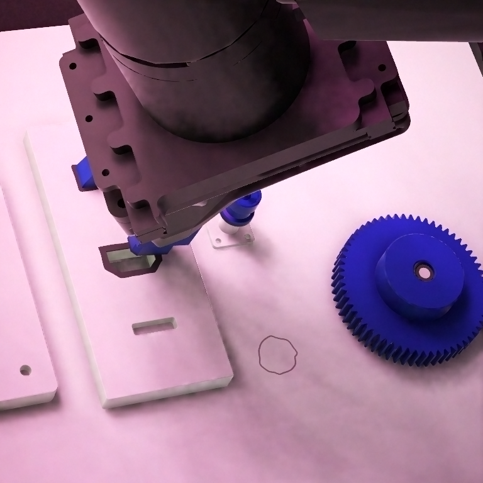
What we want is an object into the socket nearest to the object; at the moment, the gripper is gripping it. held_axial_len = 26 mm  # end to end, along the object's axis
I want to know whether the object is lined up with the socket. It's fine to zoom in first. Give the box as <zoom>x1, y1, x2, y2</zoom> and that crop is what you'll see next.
<zoom>80, 150, 240, 310</zoom>
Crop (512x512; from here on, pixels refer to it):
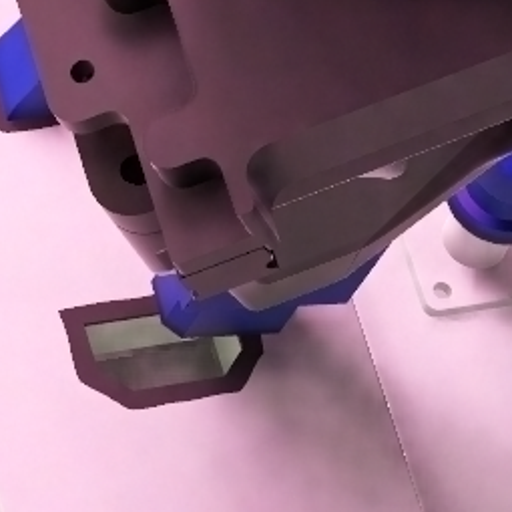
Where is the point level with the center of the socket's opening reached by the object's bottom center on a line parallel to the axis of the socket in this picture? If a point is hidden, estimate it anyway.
[218, 315]
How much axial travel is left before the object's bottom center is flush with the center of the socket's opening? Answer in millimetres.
2.1 mm
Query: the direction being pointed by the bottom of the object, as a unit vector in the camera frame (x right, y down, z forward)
[-0.38, 0.48, 0.79]
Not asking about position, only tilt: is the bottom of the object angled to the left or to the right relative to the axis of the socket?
left
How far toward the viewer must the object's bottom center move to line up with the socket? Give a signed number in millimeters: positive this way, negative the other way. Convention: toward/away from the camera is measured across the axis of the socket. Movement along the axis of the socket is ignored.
+7.0
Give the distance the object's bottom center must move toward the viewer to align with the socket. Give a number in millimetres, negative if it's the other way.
+7.0
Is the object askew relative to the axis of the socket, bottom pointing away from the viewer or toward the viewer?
toward
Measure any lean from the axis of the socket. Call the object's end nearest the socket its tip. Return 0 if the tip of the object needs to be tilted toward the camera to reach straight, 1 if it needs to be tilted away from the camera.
1
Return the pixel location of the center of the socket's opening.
[167, 347]
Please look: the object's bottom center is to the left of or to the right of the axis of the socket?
right
